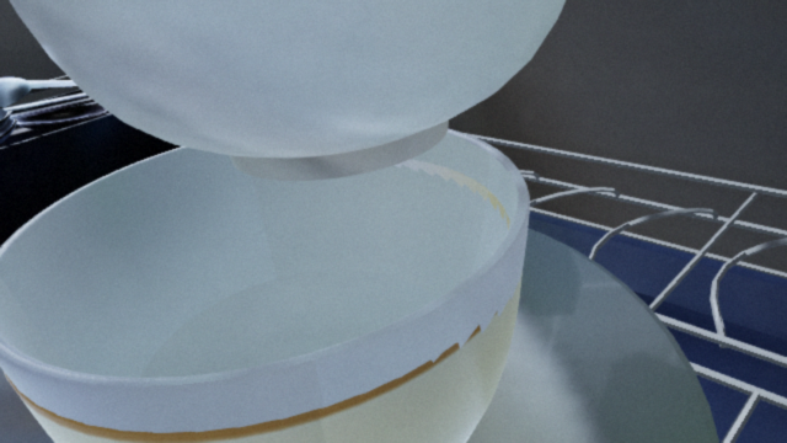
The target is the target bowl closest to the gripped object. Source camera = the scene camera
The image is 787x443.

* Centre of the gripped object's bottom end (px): (340, 137)
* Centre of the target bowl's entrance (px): (265, 207)
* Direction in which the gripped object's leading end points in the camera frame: [0.12, 0.89, 0.45]
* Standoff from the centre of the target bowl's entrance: 0.0104 m
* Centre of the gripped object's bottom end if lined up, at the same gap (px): (254, 164)
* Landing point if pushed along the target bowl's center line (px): (347, 179)

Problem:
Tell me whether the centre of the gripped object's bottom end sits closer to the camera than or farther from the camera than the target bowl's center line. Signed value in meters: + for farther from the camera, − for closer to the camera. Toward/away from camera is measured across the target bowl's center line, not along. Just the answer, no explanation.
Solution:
0.0071

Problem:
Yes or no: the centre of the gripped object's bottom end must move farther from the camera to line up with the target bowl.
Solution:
No
